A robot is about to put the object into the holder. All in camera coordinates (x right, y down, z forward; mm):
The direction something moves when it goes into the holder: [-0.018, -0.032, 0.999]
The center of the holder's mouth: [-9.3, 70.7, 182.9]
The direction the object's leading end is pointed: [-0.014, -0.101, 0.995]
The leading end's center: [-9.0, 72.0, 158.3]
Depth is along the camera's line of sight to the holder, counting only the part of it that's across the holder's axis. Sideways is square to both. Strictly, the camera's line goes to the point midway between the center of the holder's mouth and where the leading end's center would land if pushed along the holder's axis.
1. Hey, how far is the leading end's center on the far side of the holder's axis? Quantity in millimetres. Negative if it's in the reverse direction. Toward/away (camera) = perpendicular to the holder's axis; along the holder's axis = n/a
+0.5
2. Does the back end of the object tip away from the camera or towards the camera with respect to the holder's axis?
away
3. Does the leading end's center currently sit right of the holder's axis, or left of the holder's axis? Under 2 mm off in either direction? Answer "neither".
neither
